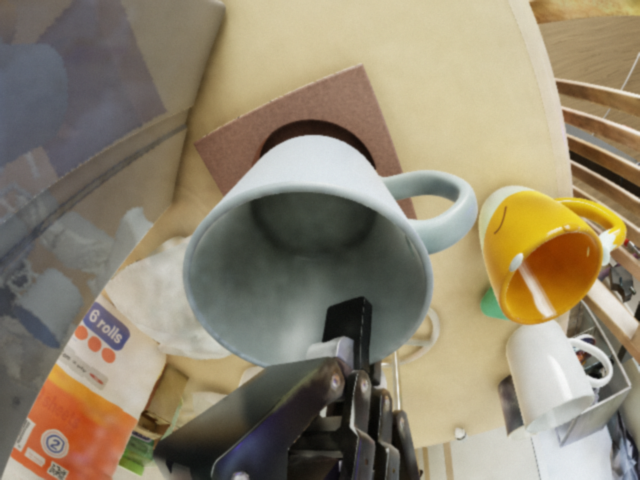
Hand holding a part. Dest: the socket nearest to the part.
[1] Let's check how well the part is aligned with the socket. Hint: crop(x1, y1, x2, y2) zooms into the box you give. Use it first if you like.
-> crop(180, 80, 460, 360)
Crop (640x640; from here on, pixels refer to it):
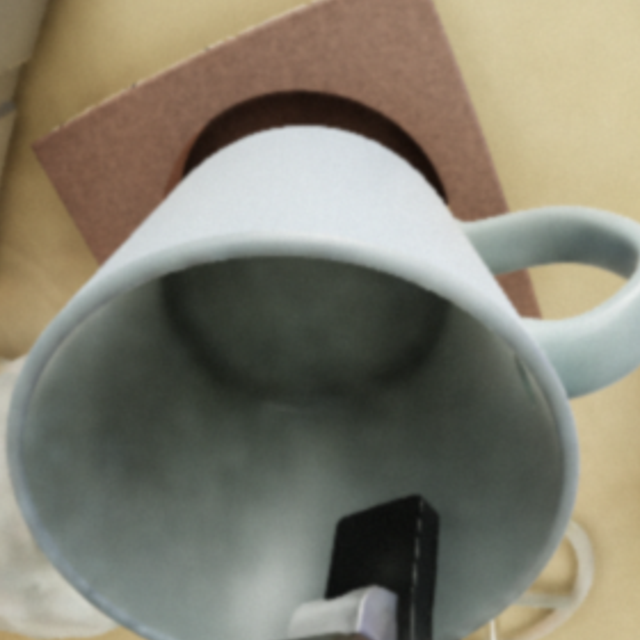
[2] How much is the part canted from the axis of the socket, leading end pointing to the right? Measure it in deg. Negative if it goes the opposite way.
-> -4
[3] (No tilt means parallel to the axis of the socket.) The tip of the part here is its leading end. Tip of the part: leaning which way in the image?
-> Left
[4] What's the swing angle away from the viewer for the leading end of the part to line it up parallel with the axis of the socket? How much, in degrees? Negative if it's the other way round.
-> -3
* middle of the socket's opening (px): [303, 235]
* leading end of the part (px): [306, 274]
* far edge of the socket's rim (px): [269, 353]
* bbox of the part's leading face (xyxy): [158, 125, 456, 399]
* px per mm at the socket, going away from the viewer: 3.1
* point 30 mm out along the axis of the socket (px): [288, 282]
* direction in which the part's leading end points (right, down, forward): [0.02, -0.52, 0.85]
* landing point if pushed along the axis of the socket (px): [317, 236]
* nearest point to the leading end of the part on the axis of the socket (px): [291, 273]
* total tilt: 5 degrees
